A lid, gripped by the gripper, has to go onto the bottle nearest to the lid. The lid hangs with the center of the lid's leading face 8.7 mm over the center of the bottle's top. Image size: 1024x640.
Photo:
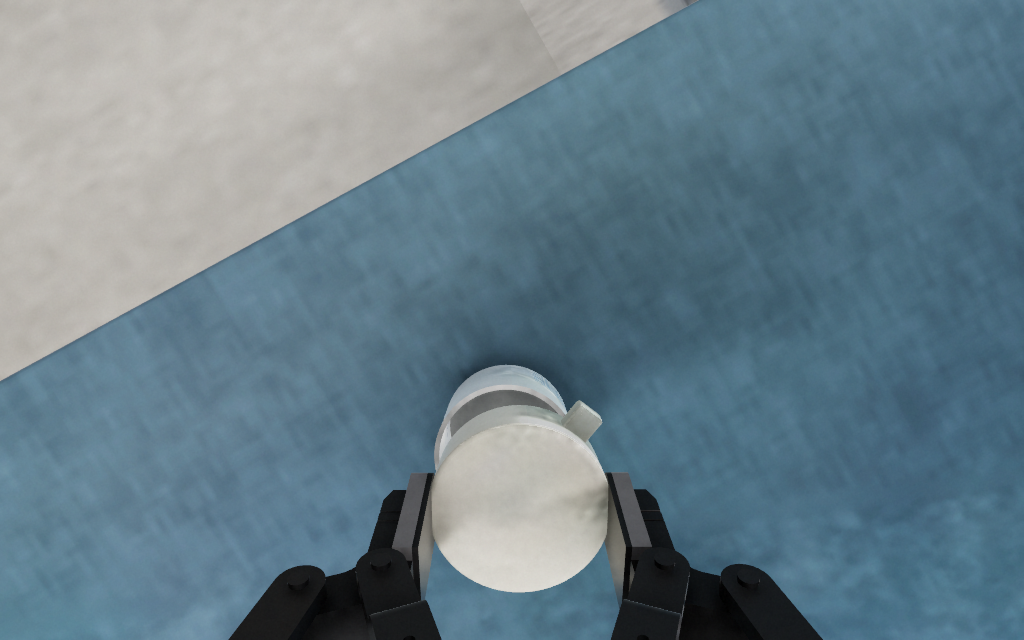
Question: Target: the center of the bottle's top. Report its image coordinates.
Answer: (506, 456)
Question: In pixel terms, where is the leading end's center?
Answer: (518, 482)
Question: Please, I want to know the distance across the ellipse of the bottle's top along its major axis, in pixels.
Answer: 145
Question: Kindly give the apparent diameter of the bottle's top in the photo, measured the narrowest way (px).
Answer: 141
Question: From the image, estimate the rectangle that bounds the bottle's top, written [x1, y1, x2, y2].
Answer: [433, 384, 578, 526]
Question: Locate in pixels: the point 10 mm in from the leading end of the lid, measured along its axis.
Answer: (519, 497)
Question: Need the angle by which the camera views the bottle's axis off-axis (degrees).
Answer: 16
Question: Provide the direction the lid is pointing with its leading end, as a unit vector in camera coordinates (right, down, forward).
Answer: [-0.01, -0.21, 0.98]
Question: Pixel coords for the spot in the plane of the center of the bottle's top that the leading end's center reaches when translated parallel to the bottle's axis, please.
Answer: (518, 474)
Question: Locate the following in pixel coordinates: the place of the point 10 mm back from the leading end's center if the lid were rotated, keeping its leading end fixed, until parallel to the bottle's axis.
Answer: (519, 493)
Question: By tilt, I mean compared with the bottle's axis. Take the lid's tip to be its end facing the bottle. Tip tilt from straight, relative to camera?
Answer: 8° toward the camera.
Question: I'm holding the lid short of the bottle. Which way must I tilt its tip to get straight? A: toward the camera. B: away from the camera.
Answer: B
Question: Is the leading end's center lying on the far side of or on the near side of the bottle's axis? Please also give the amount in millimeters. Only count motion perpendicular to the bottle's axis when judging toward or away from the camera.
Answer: 6.4 mm to the far side
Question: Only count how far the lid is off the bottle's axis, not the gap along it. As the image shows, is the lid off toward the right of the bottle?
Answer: Yes
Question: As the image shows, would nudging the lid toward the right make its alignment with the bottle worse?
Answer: Yes
